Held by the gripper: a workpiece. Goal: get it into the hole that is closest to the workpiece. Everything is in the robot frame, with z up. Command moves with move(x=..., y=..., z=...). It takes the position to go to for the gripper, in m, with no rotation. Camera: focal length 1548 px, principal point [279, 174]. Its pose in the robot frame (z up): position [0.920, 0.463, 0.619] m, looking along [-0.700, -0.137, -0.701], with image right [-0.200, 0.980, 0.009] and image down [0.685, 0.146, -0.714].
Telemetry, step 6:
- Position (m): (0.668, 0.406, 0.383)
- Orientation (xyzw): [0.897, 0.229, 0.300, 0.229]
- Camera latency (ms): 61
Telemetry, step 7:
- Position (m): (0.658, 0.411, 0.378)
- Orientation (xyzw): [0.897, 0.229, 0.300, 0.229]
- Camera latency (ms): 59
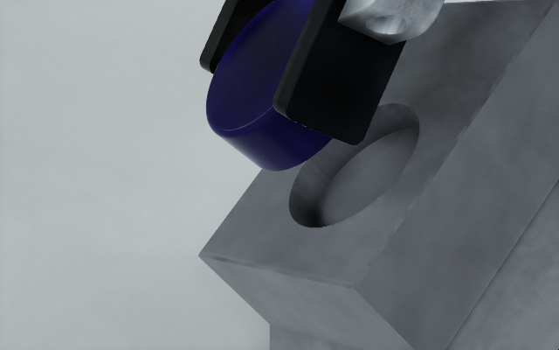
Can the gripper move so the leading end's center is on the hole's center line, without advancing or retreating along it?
move(x=0.641, y=0.398, z=0.367)

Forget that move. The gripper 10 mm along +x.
move(x=0.668, y=0.411, z=0.378)

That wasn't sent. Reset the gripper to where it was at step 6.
move(x=0.668, y=0.406, z=0.383)
